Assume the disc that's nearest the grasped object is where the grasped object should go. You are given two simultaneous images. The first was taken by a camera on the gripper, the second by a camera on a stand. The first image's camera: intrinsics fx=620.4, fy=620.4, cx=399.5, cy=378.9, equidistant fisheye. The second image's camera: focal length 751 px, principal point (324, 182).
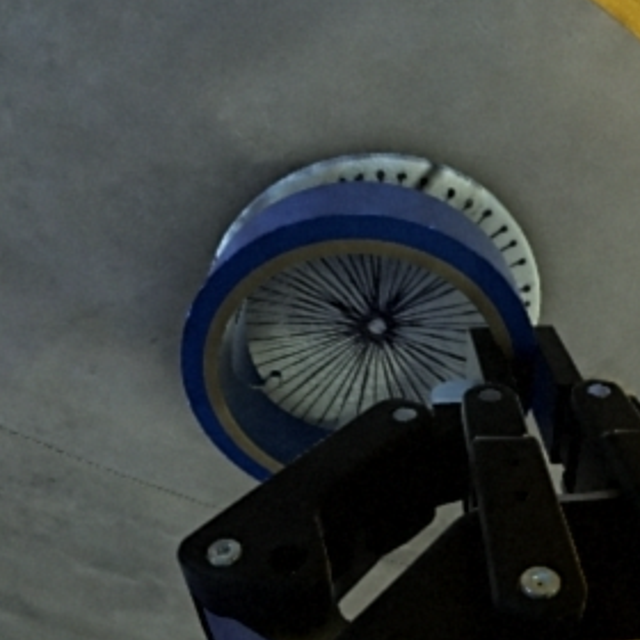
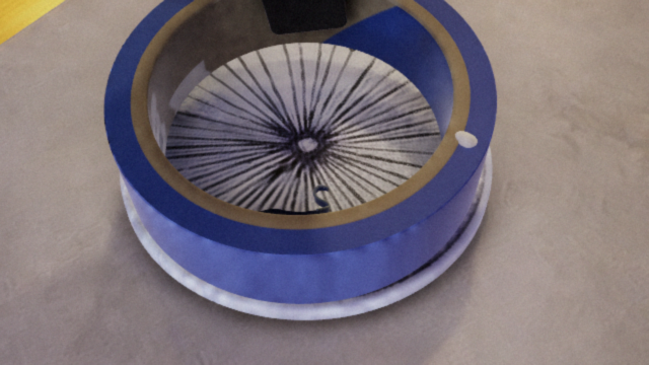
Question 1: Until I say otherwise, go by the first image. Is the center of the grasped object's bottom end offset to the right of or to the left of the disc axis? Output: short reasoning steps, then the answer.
Leading end at (361, 337), disc at (375, 325)
Gap along the axis ≈ 6.6 mm
Pushed straight on, it lands at (359, 325)
Its miss has a component of 15.6 px to the left
Scale that way ≈ 3.31 px/mm
Offset = 15.6 / 3.31 = 4.7 mm
So: left
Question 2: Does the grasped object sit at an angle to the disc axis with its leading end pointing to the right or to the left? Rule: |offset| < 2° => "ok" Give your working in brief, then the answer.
Leading end at (361, 337)
20 mm back along its center line: (358, 376)
If it were straight, that would be at (366, 377)
The difference has a component of 7.7 px to the left
At about 3.75 px/mm, that's 7.7 / 3.75 = 2.1 mm
Its tail end leans asin(2.1 / 20) = 6° that way, so its leading end points to the right
So: right
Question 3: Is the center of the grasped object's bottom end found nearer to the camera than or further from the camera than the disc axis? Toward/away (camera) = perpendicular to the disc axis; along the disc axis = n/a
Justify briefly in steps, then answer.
The first image: leading end at (361, 337), disc at (375, 325)
The second image: leading end at (303, 142), disc at (306, 146)
Let g be the gap along the axis, d the offset away from the first image's camera, and s the offset to the right in the first image
s ≈ -4.7 mm
In the first image it looks 2.6 mm out along the axis: 0.53 g + 0.85 d + 0.02 s = 2.6
In the second image it looks 0.9 mm out along the axis: 0.68 g + 0.03 d + 0.74 s = 0.9
Solving: g = 6.5 mm, d = -0.9 mm
So: nearer
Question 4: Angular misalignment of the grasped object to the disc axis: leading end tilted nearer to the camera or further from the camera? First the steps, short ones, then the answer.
Leading end at (361, 337)
20 mm back along its center line: (358, 376)
If it were straight, that would be at (366, 377)
The difference has a component of 1.6 px nearer to the camera
At about 3.02 px/mm, that's 1.6 / 3.02 = 0.5 mm
Its tail end leans asin(0.5 / 20) = 1° that way, so its leading end points further from the camera
So: further
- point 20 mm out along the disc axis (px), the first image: (381, 363)
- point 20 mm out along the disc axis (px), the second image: (305, 94)
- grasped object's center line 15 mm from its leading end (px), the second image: (301, 107)
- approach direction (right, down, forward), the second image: [-0.01, 0.64, 0.77]
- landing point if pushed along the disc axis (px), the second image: (304, 158)
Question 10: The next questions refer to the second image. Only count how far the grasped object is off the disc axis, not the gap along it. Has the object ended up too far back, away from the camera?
No
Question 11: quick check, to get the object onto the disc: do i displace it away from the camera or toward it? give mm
away from the camera, 4.7 mm
